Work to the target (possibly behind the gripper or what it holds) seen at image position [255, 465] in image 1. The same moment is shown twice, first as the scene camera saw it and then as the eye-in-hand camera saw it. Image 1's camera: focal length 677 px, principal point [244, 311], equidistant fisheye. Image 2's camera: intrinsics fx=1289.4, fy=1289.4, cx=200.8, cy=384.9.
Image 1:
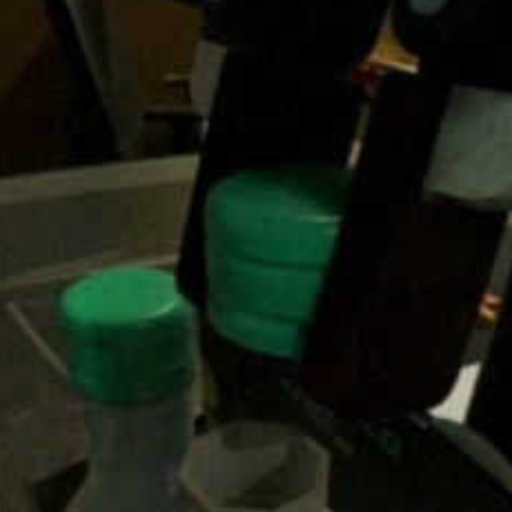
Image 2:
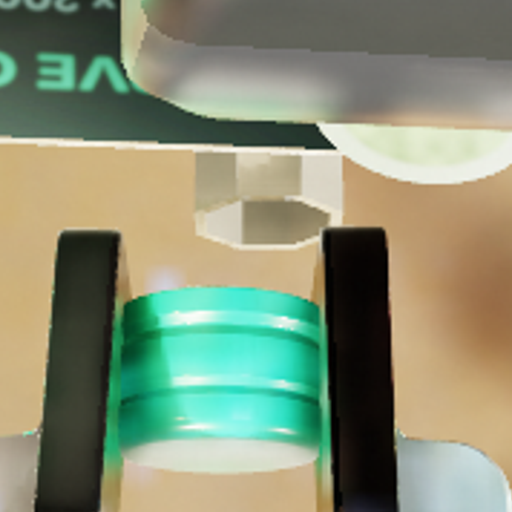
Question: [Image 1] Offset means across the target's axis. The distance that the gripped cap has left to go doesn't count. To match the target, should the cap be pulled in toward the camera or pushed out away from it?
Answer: Pulled in

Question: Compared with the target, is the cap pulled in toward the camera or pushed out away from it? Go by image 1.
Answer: Pushed out

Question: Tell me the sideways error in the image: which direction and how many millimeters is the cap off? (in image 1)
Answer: Right, 6 mm
